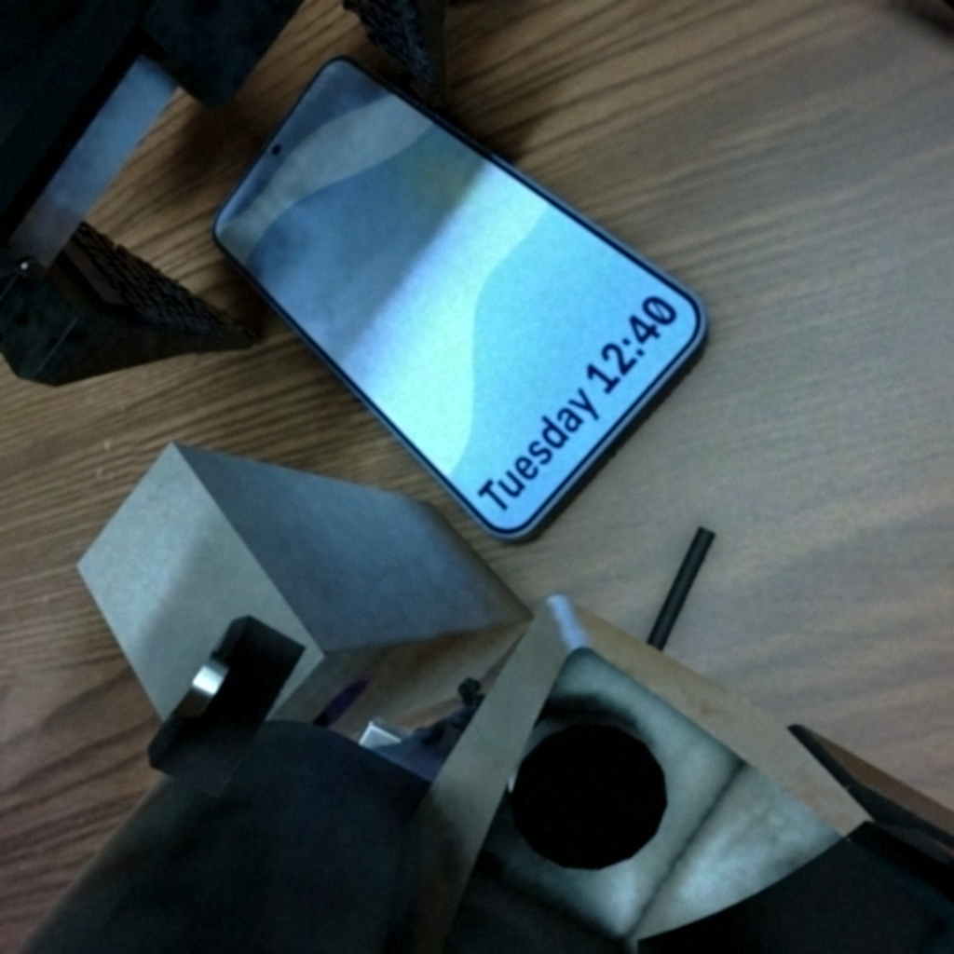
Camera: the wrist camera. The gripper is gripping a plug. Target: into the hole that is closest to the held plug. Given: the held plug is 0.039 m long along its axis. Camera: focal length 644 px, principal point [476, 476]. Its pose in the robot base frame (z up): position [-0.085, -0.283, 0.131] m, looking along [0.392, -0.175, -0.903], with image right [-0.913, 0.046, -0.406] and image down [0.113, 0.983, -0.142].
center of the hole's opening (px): [337, 707]
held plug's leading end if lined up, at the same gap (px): [358, 738]
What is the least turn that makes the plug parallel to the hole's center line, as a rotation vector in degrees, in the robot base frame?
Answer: [24, 22, -11]
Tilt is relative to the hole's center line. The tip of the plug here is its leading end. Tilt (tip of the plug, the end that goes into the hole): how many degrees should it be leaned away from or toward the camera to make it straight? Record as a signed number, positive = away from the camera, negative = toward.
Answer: 22.7°
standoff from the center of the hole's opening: 6.0 mm
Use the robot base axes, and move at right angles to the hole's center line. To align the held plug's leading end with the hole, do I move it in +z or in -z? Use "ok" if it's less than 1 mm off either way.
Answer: ok
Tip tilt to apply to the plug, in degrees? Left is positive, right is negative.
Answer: -26.2°
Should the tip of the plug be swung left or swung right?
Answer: It should be swung right.
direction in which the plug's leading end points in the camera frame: [-0.86, -0.49, -0.13]
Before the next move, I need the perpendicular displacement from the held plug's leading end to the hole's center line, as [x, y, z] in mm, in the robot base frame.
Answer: [0.1, 0.1, 0.5]
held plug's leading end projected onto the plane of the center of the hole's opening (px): [339, 706]
